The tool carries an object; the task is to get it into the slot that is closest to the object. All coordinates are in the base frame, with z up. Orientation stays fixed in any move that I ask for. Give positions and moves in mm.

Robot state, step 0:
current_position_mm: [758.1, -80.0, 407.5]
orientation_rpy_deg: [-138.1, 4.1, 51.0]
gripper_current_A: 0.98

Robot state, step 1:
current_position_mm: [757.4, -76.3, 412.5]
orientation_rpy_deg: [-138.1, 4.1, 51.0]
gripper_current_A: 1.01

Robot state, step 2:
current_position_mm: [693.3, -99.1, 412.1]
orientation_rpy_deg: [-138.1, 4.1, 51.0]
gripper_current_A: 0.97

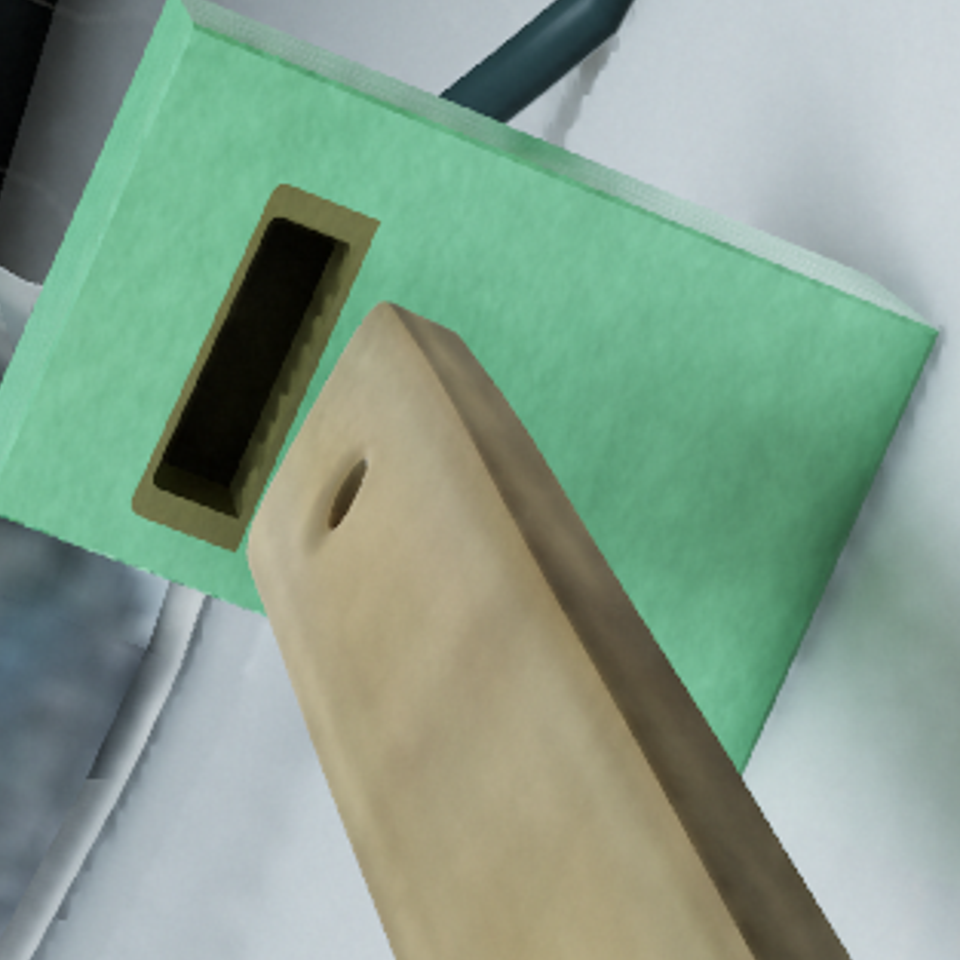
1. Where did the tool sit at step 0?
[758.1, -80.0, 407.5]
